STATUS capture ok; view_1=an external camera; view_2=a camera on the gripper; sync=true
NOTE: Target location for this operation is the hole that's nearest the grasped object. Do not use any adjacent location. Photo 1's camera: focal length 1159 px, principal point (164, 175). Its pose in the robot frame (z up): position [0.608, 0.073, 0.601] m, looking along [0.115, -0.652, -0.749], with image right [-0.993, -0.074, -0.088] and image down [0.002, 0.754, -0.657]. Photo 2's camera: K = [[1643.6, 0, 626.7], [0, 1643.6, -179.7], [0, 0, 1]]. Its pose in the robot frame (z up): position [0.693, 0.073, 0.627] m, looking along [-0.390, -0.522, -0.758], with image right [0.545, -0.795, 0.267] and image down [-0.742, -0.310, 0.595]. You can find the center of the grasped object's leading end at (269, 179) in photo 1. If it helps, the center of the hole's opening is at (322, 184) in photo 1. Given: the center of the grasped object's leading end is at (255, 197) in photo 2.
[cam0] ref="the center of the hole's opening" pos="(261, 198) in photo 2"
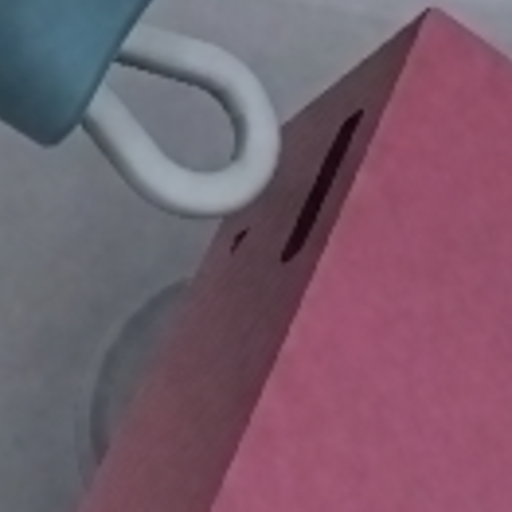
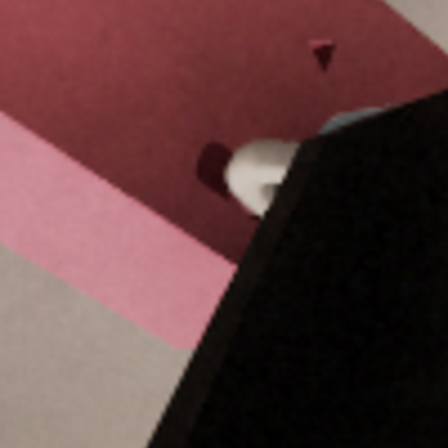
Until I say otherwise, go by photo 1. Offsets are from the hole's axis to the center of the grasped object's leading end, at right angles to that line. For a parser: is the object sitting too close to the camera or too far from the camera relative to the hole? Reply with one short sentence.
It is too close to the camera.
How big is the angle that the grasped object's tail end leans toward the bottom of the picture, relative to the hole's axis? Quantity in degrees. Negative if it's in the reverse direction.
-0.3
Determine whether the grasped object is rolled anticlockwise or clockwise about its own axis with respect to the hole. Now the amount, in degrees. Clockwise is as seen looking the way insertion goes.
0.5° anticlockwise
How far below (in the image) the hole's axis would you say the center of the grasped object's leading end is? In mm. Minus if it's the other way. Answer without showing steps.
1.7
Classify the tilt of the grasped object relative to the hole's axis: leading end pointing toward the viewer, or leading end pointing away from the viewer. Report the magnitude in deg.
0.8° away
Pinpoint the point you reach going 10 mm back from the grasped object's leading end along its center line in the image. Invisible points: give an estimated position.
(144, 94)
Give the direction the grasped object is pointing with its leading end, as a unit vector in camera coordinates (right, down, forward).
[0.82, 0.55, 0.17]
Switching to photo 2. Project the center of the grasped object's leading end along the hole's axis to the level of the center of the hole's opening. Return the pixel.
(220, 200)
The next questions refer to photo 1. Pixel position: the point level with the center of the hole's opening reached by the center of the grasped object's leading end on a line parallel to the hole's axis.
(320, 213)
